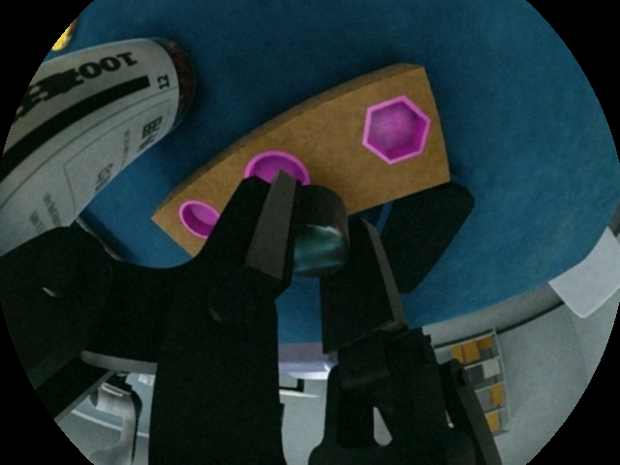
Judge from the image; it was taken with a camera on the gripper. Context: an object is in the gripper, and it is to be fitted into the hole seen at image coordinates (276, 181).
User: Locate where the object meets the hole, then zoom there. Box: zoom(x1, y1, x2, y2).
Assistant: zoom(240, 80, 460, 300)
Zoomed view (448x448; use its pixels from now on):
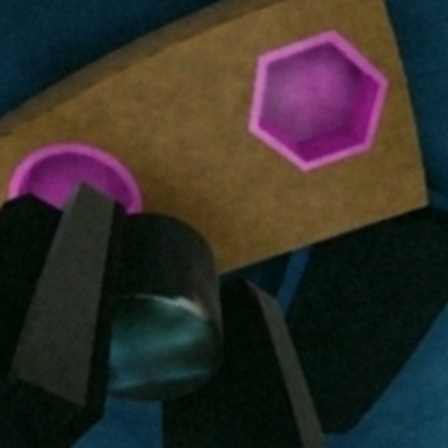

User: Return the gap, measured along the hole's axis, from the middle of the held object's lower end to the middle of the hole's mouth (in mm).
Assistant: 32.2 mm

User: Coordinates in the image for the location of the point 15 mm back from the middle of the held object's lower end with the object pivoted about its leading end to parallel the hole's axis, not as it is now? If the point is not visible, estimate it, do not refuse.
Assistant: (139, 341)

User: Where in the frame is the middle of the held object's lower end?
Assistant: (146, 270)

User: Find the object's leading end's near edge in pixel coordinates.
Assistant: (166, 214)

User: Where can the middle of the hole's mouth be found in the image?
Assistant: (73, 205)

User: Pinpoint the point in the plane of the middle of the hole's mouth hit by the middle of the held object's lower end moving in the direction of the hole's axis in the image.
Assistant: (157, 176)

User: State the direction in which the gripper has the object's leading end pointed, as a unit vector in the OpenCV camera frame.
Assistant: [0.07, -0.70, 0.71]

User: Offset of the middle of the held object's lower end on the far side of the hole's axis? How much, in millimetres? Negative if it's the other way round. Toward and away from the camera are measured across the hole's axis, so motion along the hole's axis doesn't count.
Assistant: -12.9

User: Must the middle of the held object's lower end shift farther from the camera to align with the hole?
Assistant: Yes
